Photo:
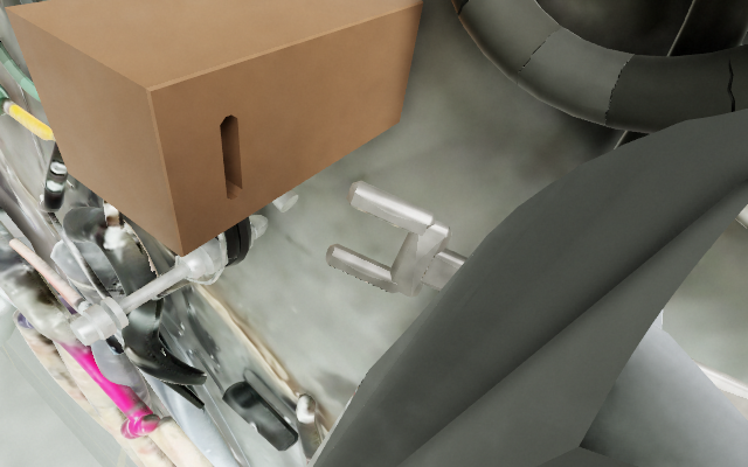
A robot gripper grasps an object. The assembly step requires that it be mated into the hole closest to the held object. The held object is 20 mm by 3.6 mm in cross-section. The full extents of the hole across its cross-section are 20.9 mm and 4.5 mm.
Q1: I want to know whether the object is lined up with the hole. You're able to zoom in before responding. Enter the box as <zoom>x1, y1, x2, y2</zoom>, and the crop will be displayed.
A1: <zoom>110, 0, 500, 390</zoom>
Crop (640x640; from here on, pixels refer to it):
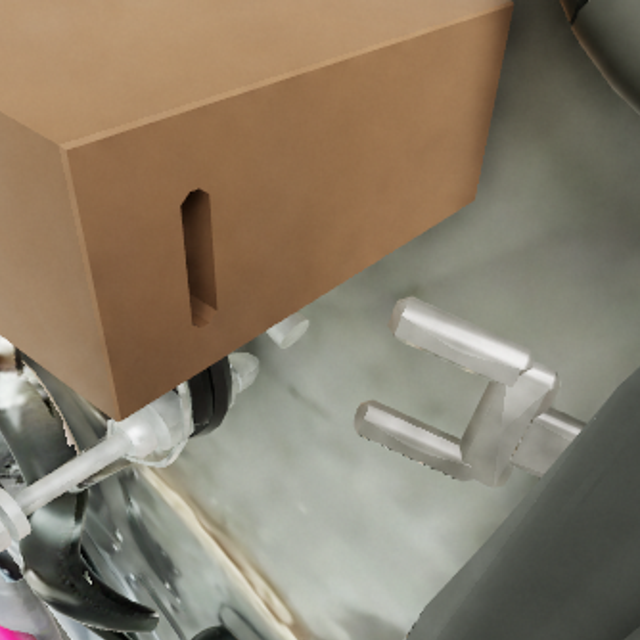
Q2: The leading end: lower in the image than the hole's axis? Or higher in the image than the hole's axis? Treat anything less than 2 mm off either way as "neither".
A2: neither
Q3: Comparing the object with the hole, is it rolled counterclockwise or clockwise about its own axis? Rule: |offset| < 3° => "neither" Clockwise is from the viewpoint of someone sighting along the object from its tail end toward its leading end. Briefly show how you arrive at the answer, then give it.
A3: Across its leading end, its midline runs from [351, 428] to [399, 294]
Matched to the hole, that would run from [355, 420] to [395, 301]
So it's rolled about 8° clockwise
So: clockwise
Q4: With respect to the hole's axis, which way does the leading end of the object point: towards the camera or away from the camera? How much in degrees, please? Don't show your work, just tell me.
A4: towards, 19°
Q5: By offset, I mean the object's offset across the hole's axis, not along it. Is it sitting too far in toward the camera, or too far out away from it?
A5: Too far in toward the camera
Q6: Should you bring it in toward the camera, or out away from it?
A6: Out away from it
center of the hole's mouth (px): [200, 262]
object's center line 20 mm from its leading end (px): [535, 438]
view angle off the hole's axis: 50°
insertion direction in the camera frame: [-0.81, -0.48, 0.35]
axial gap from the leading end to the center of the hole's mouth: 30.2 mm
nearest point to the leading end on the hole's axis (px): [382, 371]
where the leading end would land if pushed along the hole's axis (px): [188, 254]
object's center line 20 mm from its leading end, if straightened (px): [524, 456]
